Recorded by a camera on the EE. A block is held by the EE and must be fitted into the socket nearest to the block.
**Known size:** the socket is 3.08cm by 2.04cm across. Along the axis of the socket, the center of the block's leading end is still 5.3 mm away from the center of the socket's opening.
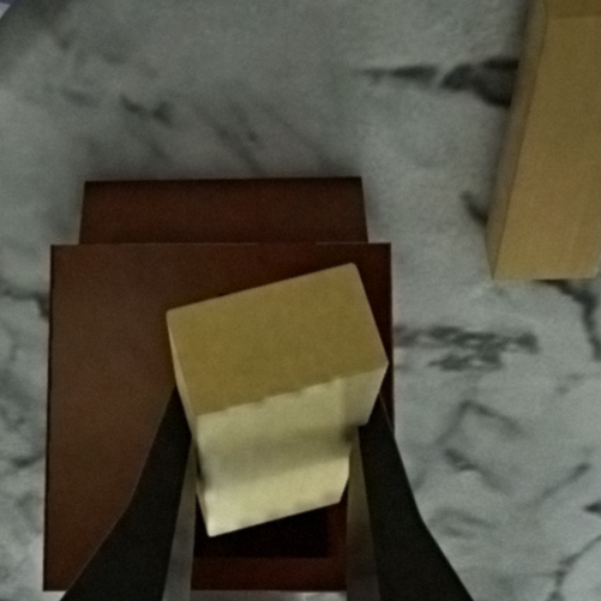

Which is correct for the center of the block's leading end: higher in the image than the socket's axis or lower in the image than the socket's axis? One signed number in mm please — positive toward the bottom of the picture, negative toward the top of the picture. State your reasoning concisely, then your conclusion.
Leading end at [264, 482], socket at [256, 502]
Gap along the axis ≈ 5.3 mm
Pushed straight in, it lands at [263, 485]
Its miss has a component of 17.6 px toward the top of the picture
Scale that way ≈ 5.29 px/mm
Offset = 17.6 / 5.29 = 3.3 mm
=> -3.3
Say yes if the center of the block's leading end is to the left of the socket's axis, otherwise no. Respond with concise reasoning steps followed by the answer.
Leading end at [264, 482], socket at [256, 502]
Gap along the axis ≈ 5.3 mm
Pushed straight in, it lands at [263, 485]
Its miss has a component of 7.7 px to the right
Scale that way ≈ 5.3 px/mm
Offset = 7.7 / 5.3 = 1.5 mm
=> No
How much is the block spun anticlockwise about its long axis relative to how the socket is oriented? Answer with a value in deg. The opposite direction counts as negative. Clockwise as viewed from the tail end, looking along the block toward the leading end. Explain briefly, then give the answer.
Across its leading end, its midline runs from [198, 500] to [329, 465]
Matched to the socket, that would run from [196, 482] to [332, 482]
So it's rolled about 15° anticlockwise
=> +15
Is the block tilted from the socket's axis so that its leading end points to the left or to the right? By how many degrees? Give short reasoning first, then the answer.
Leading end at [264, 482]
50 mm back along its center line: [271, 397]
If it were straight, that would be at [269, 450]
The difference has a component of 1.8 px to the right
At about 6.97 px/mm, that's 1.8 / 6.97 = 0.3 mm
Its tail end leans asin(0.3 / 50) = 0° that way
=> 0°
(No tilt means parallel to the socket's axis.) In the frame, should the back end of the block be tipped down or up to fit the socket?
down
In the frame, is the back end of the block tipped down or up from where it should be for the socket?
up
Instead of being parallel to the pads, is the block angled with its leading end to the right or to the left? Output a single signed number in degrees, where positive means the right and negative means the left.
0
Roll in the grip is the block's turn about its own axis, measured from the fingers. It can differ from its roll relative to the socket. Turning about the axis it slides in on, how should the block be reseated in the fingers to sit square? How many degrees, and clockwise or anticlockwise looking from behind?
18 degrees clockwise
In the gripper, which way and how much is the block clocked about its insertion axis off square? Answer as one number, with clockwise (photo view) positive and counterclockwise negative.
-18°
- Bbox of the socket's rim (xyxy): [174, 449, 338, 557]
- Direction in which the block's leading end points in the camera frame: [0.03, 0.30, 0.95]
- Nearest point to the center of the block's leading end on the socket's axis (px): [256, 500]
